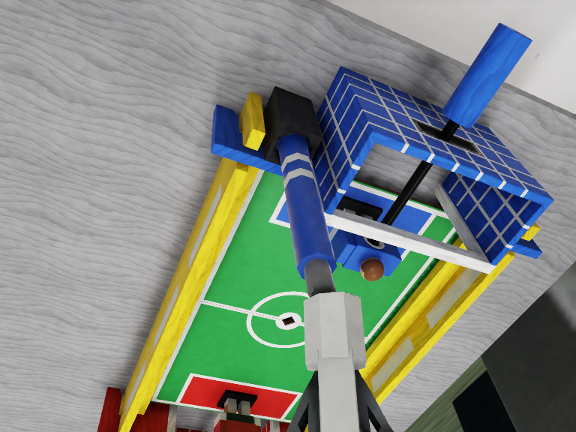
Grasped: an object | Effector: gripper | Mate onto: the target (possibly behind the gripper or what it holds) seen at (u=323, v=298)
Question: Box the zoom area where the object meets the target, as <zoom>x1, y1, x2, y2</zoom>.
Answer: <zoom>260, 230, 450, 420</zoom>
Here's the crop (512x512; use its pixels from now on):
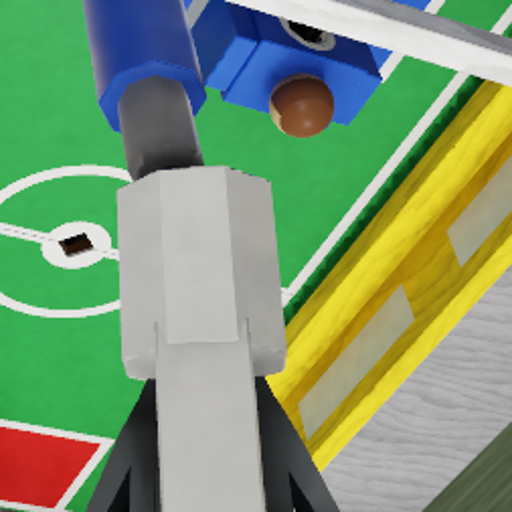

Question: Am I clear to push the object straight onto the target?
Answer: No. Swing the object's tail end 8° right and 20° towards the camera, pivoting on its leading end. Shift the object 2 mm left and 1 mm away from the camera. Then guide it straight on.
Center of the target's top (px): (169, 183)
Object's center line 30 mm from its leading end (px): (213, 495)
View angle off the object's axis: 69°
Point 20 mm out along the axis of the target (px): (199, 335)
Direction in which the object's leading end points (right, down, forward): [-0.01, -0.85, 0.52]
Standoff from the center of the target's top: 4 mm
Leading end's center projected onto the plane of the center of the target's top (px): (188, 170)
